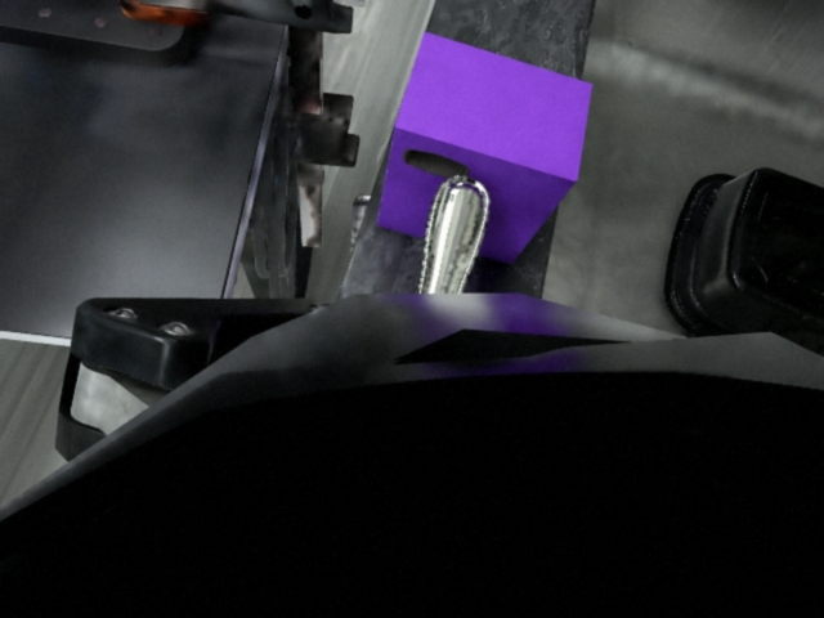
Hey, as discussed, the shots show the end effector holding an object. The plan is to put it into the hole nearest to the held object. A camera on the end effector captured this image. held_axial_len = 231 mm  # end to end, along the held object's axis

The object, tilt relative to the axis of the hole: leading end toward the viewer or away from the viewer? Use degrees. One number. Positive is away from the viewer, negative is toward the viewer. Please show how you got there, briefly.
Leading end at (467, 179)
30 mm back along its center line: (447, 257)
If it were straight, that would be at (449, 253)
The difference has a component of 5.4 px away from the viewer
At about 1.37 px/mm, that's 5.4 / 1.37 = 3.9 mm
Its rear end leans asin(3.9 / 30) = 7° that way, so its leading end points toward the viewer
So: -7

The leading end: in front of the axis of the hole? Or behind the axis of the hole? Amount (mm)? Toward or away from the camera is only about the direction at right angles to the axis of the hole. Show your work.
Leading end at (467, 179), hole at (436, 164)
Gap along the axis ≈ 1.7 mm
Pushed straight in, it lands at (468, 175)
Its miss has a component of 2.1 px away from the viewer
Scale that way ≈ 1.71 px/mm
Offset = 2.1 / 1.71 = 1.2 mm
So: 1.2 mm behind

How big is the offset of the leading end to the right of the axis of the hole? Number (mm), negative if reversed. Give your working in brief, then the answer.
Leading end at (467, 179), hole at (436, 164)
Gap along the axis ≈ 1.7 mm
Pushed straight in, it lands at (468, 175)
Its miss has a component of 34.2 px to the right
Scale that way ≈ 2.85 px/mm
Offset = 34.2 / 2.85 = 12.0 mm
So: 12.0

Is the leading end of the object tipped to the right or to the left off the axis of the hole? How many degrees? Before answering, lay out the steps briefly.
Leading end at (467, 179)
30 mm back along its center line: (447, 257)
If it were straight, that would be at (449, 253)
The difference has a component of 0.6 px to the left
At about 2.99 px/mm, that's 0.6 / 2.99 = 0.2 mm
Its rear end leans asin(0.2 / 30) = 0° that way
So: 0°
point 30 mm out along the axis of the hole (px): (416, 238)
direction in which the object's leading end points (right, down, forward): [0.25, -0.94, 0.23]
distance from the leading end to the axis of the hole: 12.1 mm
